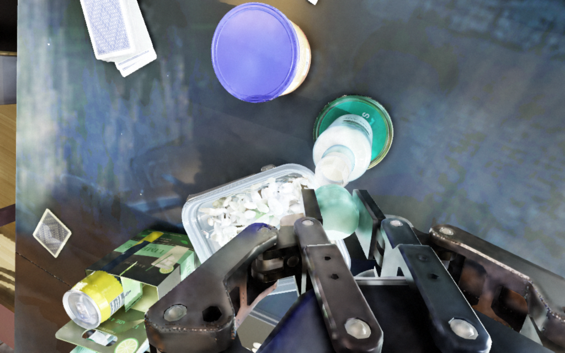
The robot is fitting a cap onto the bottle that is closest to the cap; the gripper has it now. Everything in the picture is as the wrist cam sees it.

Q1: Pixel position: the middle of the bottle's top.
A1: (329, 179)

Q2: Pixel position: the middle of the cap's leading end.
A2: (330, 203)

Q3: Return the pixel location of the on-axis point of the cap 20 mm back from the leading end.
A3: (336, 220)

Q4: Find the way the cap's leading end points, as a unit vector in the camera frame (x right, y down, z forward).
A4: [-0.01, -0.37, 0.93]

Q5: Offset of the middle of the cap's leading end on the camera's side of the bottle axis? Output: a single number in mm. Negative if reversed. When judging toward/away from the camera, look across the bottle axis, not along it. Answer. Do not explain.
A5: -8.0

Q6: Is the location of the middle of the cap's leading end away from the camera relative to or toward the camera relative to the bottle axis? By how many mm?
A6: Away, 8.0 mm

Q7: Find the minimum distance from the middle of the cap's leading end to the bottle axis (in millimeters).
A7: 9.9 mm
